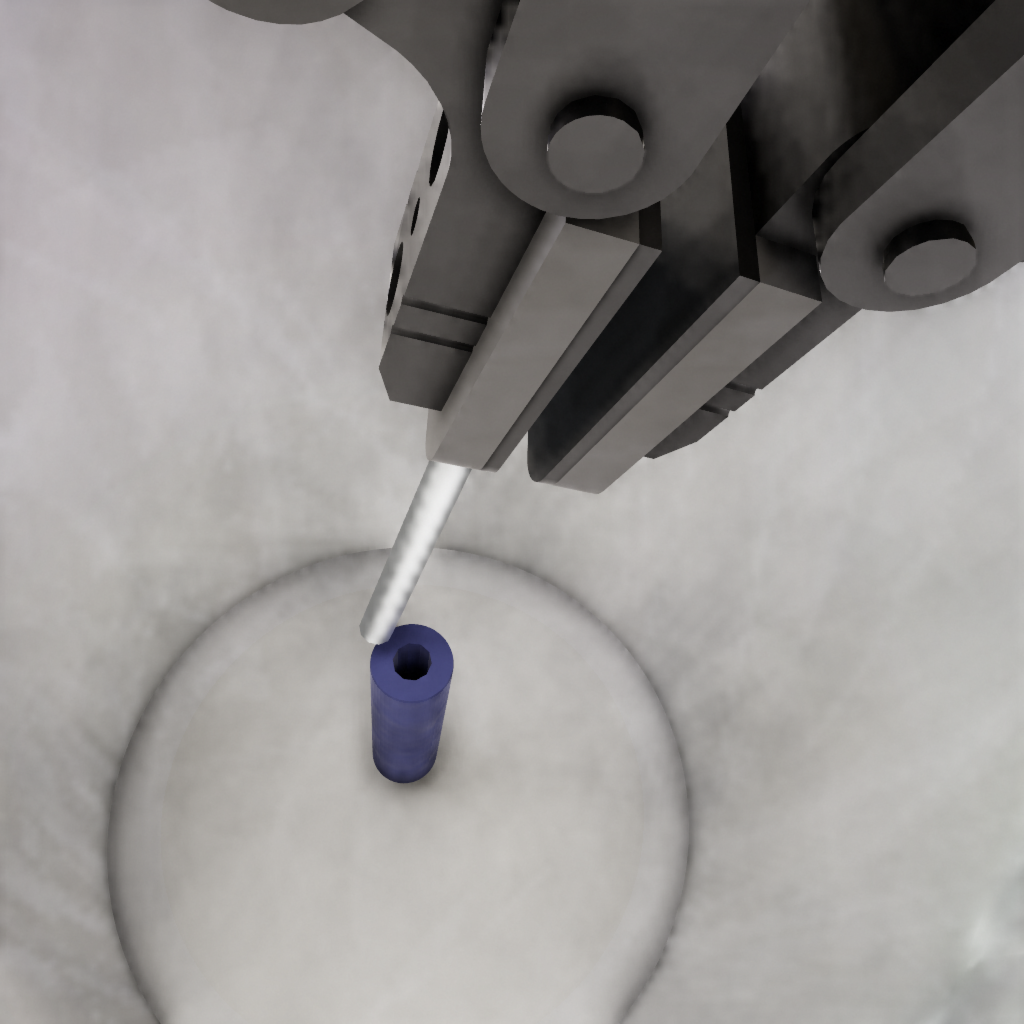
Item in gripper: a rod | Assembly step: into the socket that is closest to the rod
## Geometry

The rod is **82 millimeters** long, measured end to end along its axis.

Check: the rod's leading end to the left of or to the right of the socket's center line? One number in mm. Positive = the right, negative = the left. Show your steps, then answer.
Leading end at (376, 629), socket at (412, 661)
Gap along the axis ≈ 3.0 mm
Pushed straight in, it lands at (376, 636)
Its miss has a component of 37.0 px to the left
Scale that way ≈ 5.92 px/mm
Offset = 37.0 / 5.92 = 6.2 mm
=> -6.2

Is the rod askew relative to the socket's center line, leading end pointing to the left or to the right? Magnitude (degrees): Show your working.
Leading end at (376, 629)
30 mm back along its center line: (426, 518)
If it were straight, that would be at (374, 539)
The difference has a component of 50.9 px to the right
At about 7.17 px/mm, that's 50.9 / 7.17 = 7.1 mm
Its back end leans asin(7.1 / 30) = 14° that way, so its leading end points to the left
=> left, 14°

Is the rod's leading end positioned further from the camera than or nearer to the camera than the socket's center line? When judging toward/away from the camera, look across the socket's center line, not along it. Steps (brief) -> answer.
Leading end at (376, 629), socket at (412, 661)
Gap along the axis ≈ 3.0 mm
Pushed straight in, it lands at (376, 636)
Its miss has a component of 24.5 px further from the camera
Scale that way ≈ 5.48 px/mm
Offset = 24.5 / 5.48 = 4.5 mm
=> further

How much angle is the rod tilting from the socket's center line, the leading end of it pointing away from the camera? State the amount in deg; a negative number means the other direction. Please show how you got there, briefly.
Leading end at (376, 629)
30 mm back along its center line: (426, 518)
If it were straight, that would be at (374, 539)
The difference has a component of 26.7 px further from the camera
At about 6.09 px/mm, that's 26.7 / 6.09 = 4.4 mm
Its back end leans asin(4.4 / 30) = 8° that way, so its leading end points nearer to the camera
=> -8

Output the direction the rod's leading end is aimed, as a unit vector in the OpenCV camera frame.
[-0.35, 0.63, 0.69]
